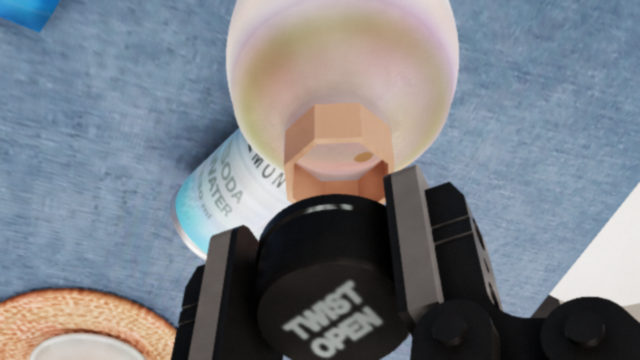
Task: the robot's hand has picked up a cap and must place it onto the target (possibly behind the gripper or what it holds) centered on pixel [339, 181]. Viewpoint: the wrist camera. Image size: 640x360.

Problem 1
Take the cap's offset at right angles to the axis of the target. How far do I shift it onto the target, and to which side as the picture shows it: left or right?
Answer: 1 mm to the right
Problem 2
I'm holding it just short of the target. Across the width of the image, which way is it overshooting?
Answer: To the left.
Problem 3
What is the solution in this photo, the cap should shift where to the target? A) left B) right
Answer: B
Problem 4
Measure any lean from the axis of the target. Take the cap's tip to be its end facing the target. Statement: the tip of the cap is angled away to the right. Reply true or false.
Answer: true
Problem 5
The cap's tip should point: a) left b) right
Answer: a
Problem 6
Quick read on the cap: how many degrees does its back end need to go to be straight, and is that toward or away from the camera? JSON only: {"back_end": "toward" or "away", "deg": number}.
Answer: {"back_end": "away", "deg": 2}
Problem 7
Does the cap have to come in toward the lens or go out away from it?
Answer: out
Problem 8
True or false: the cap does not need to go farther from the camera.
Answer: False
